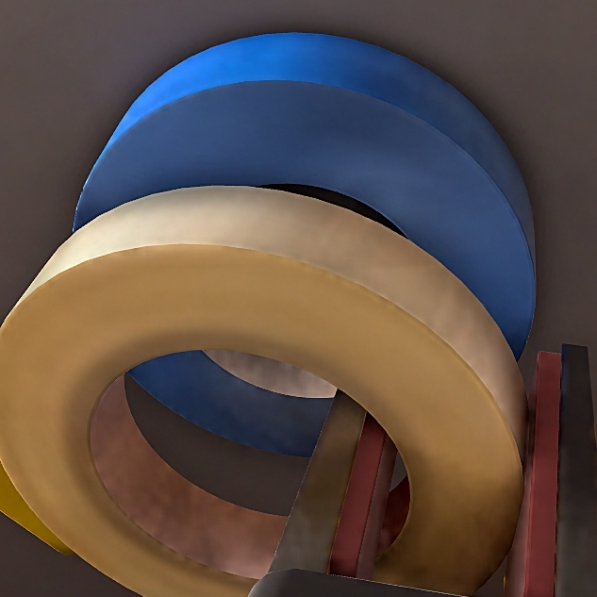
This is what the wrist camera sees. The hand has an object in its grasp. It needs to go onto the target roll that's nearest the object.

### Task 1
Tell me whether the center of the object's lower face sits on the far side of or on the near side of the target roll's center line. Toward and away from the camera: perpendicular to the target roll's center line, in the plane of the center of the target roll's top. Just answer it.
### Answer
far side
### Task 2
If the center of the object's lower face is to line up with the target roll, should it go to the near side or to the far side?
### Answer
near side
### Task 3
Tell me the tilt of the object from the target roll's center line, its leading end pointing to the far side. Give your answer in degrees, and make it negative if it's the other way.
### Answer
1
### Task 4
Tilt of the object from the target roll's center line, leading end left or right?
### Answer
right
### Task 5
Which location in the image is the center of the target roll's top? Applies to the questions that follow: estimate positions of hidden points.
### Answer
(300, 302)
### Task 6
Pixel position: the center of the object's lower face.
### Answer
(271, 413)
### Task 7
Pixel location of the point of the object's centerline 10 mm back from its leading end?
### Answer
(253, 463)
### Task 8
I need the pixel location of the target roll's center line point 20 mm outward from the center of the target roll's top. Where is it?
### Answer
(278, 390)
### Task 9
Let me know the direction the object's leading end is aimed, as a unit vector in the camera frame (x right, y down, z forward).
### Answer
[0.17, -0.67, 0.72]
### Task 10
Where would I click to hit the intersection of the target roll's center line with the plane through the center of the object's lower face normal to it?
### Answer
(278, 389)
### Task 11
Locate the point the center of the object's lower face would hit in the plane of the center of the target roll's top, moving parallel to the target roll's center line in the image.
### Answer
(293, 325)
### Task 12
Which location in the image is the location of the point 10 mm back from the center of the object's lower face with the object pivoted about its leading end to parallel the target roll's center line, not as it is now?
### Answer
(258, 465)
